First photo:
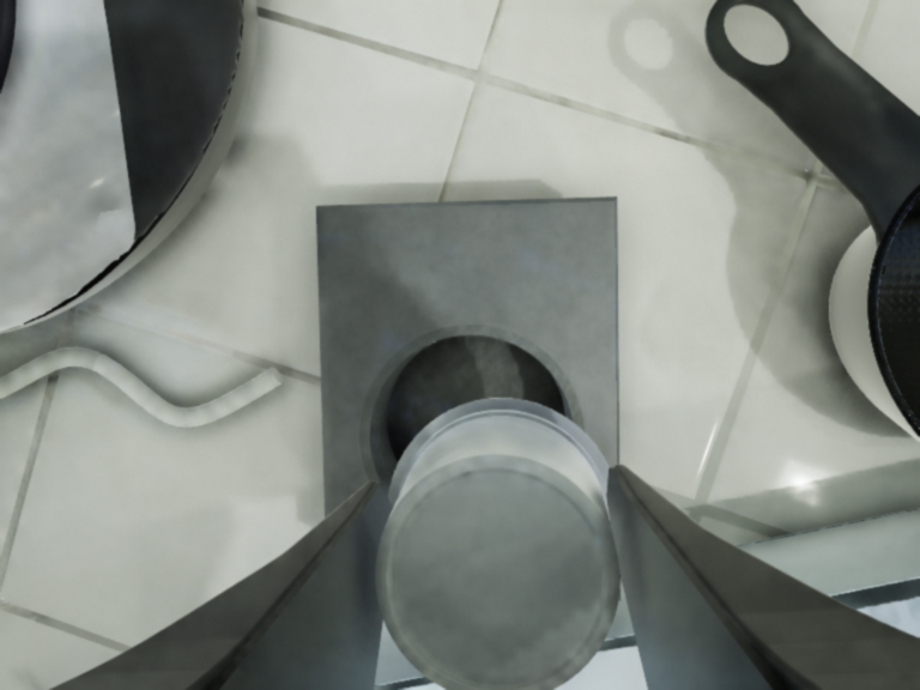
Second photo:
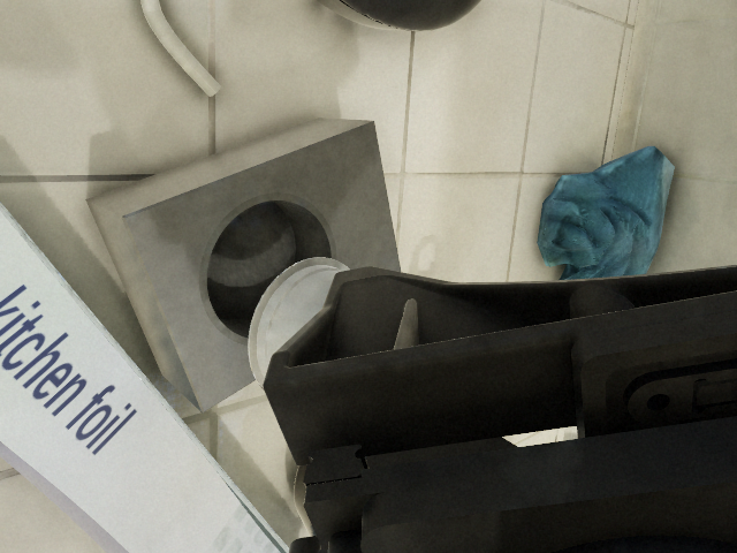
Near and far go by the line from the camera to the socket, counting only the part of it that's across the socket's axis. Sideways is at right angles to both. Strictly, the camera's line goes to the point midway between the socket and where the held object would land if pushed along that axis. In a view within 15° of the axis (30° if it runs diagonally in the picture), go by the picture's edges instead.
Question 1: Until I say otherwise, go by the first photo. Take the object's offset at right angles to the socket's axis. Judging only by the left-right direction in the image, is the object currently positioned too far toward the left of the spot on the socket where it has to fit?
No
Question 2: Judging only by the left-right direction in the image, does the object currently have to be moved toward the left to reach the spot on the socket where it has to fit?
Yes
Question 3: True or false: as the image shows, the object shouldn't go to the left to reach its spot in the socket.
False
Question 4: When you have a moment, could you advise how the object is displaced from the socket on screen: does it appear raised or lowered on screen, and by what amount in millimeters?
Lowered, 10 mm
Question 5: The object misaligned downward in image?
Yes
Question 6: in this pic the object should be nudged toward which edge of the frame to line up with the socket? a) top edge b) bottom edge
a
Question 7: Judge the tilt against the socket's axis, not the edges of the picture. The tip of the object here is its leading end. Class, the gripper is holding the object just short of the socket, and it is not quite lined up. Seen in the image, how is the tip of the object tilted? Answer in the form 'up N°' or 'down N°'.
down 4.5°
